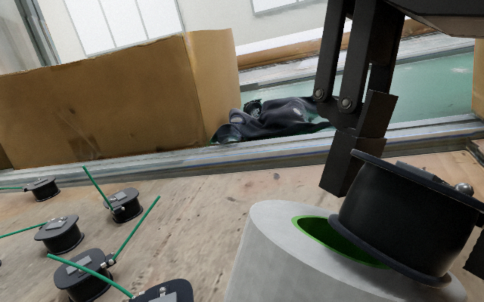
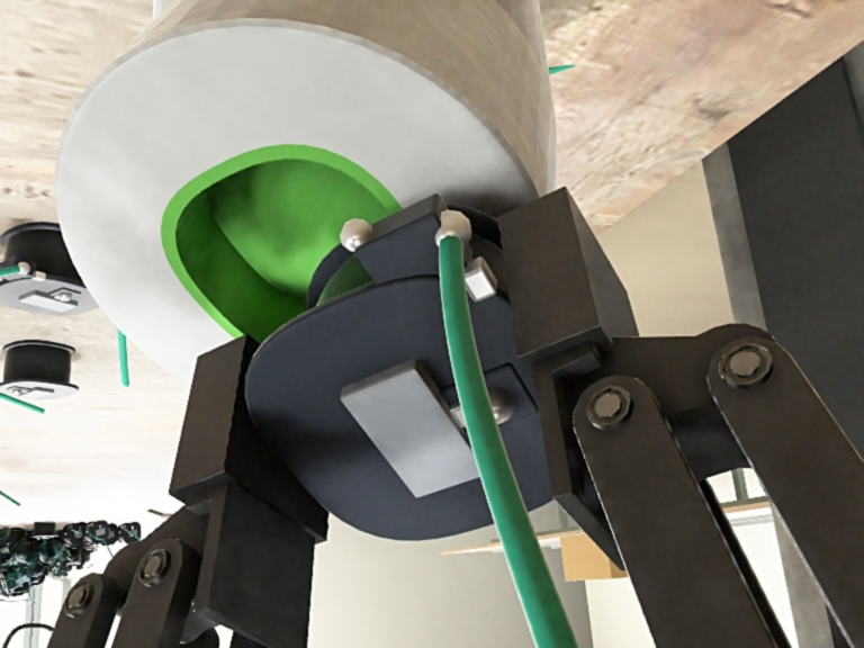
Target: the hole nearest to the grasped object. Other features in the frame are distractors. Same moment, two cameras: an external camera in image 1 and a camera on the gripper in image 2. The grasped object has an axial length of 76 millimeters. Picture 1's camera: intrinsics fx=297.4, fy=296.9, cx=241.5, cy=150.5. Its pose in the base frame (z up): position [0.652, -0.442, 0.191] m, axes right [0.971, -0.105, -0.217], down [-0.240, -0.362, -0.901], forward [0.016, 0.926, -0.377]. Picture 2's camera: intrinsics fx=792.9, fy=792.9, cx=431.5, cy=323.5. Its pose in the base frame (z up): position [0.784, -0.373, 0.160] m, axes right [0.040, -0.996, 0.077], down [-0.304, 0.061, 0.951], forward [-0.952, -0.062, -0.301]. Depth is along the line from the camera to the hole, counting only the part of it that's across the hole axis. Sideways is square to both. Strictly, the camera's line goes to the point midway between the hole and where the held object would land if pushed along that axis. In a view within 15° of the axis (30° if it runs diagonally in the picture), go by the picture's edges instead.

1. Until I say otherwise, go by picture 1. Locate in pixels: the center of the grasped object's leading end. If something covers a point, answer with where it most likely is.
(384, 248)
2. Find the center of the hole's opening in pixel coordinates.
(347, 237)
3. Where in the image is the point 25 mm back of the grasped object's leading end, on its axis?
(428, 167)
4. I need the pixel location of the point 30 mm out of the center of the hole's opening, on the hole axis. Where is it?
(375, 154)
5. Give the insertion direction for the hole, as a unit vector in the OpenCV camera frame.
[-0.27, 0.96, 0.11]
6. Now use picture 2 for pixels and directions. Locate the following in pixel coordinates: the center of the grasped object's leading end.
(434, 317)
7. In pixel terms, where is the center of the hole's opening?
(301, 269)
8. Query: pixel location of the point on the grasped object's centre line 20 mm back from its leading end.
(419, 416)
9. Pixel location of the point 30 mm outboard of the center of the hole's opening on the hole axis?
(234, 436)
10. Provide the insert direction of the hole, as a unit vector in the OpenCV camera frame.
[0.13, -0.67, 0.74]
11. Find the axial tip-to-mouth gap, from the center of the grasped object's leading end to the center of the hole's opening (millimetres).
5.8
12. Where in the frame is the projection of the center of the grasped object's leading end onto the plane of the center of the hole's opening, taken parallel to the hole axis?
(440, 289)
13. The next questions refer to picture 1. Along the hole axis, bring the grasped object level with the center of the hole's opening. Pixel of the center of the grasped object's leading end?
(377, 267)
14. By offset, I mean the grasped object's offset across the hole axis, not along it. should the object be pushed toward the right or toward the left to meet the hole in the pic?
toward the left
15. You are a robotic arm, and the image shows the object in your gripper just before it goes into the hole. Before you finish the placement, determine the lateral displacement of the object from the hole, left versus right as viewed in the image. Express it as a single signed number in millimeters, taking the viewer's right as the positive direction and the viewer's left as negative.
+10.6 mm
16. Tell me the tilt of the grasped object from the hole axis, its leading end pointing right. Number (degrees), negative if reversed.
-8
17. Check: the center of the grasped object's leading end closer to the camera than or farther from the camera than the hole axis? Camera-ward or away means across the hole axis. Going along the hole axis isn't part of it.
Closer
